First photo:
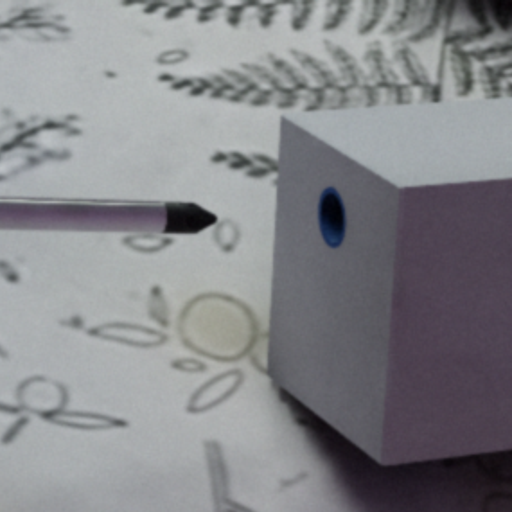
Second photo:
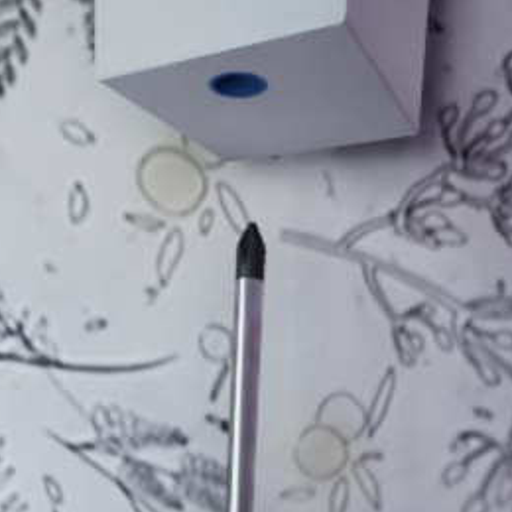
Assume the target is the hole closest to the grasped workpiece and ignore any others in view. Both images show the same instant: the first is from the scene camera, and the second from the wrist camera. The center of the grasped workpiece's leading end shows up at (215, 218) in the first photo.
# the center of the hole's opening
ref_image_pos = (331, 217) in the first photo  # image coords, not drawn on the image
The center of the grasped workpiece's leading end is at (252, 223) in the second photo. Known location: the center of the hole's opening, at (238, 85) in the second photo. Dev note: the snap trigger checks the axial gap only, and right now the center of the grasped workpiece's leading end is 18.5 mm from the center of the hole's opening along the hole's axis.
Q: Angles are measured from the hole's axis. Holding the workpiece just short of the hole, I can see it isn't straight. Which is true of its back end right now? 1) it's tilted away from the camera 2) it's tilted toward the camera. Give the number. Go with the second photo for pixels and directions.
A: 2
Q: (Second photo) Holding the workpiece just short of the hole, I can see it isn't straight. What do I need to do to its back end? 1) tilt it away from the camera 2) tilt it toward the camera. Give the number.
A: 1
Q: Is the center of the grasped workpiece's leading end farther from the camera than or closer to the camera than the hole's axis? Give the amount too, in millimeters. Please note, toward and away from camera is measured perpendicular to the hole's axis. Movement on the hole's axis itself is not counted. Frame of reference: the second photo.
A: 4.2 mm closer
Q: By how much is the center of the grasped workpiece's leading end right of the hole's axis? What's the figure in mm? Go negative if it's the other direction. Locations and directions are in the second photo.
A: 2.5
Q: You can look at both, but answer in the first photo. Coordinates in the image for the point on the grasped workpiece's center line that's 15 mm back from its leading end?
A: (106, 216)
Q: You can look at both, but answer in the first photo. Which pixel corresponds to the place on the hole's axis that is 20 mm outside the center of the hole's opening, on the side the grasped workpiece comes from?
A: (189, 230)
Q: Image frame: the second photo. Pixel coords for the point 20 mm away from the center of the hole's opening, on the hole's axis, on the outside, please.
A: (233, 241)
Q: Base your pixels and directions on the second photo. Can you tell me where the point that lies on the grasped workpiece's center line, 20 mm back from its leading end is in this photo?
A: (245, 374)
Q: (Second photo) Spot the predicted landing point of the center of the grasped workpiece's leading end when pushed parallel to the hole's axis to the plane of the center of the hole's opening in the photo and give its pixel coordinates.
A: (257, 71)
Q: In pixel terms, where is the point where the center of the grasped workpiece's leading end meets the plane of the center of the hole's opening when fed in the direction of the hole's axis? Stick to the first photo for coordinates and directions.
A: (347, 207)
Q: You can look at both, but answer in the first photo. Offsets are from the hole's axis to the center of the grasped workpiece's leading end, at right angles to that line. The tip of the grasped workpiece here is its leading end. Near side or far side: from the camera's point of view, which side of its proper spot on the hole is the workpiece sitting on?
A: Near side
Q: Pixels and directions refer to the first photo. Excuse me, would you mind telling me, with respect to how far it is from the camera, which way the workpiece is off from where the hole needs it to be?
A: Too near the camera
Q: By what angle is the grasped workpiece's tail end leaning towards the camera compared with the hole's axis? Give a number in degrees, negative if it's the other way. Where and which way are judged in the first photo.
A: 5
